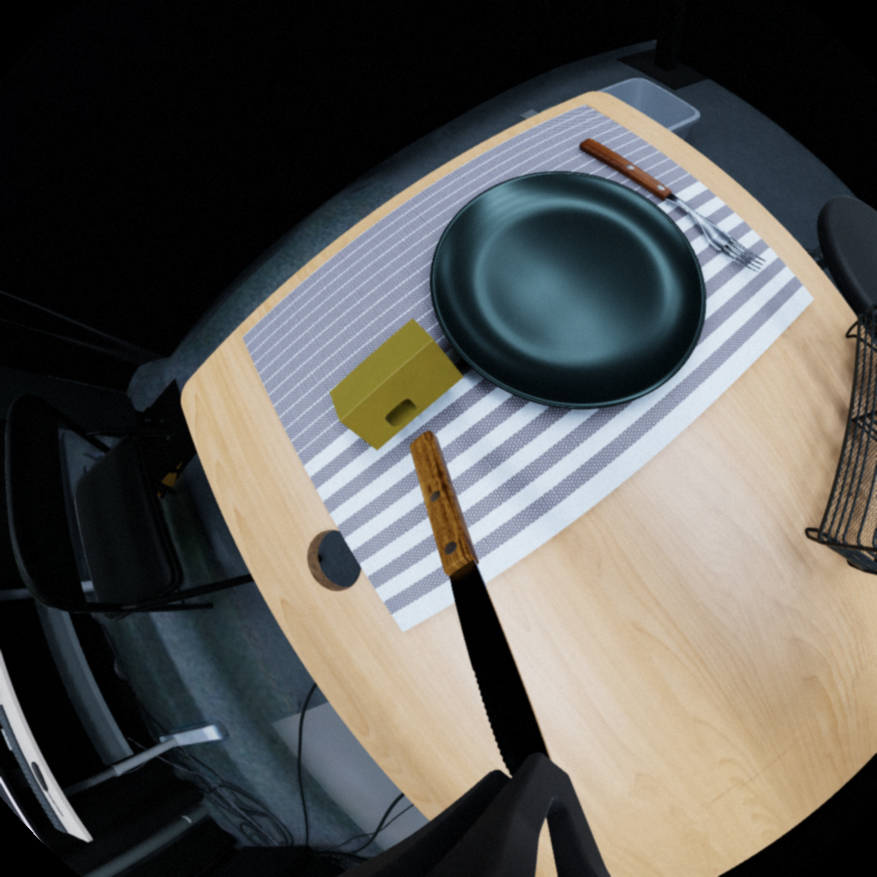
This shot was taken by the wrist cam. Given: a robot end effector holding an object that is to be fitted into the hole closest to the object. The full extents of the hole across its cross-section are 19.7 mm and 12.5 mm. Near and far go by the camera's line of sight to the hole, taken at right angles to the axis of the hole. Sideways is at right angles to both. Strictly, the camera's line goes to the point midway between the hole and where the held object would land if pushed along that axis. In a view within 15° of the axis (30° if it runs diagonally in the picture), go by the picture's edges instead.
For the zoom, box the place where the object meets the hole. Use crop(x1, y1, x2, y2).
crop(360, 380, 510, 530)
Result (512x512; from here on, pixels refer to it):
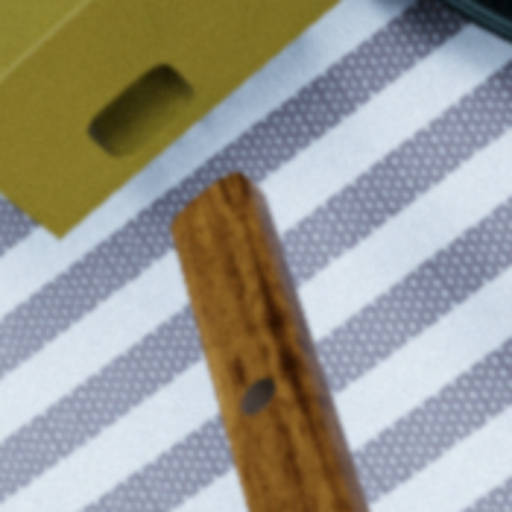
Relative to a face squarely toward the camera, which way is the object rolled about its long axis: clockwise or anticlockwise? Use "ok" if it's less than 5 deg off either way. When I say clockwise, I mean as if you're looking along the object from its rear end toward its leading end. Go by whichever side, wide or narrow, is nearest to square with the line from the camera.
anticlockwise
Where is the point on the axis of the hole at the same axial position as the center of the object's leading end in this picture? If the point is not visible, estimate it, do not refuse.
(181, 181)
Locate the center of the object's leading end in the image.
(215, 204)
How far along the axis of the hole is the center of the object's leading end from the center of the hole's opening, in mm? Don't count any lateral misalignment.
21.7 mm
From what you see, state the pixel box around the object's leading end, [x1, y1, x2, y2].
[175, 170, 254, 237]
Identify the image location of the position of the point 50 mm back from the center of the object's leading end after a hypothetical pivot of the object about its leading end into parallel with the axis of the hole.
(336, 404)
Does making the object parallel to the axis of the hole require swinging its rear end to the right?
yes
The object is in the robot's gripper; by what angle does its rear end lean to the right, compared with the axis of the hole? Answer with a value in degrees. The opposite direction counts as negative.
-7
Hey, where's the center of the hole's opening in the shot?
(141, 111)
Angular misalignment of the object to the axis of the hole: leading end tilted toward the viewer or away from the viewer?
away
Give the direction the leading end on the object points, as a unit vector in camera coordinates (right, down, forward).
[-0.19, -0.51, 0.84]
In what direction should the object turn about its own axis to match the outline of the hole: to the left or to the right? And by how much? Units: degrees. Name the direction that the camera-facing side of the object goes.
right, 2 deg
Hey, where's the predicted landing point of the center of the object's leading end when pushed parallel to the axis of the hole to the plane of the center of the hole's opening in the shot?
(173, 135)
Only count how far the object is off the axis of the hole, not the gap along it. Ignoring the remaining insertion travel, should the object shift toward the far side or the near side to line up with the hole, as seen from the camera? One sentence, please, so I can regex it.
It should shift toward the near side.
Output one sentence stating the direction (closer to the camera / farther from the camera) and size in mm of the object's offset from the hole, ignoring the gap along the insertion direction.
The object is 8.7 mm farther from the camera.
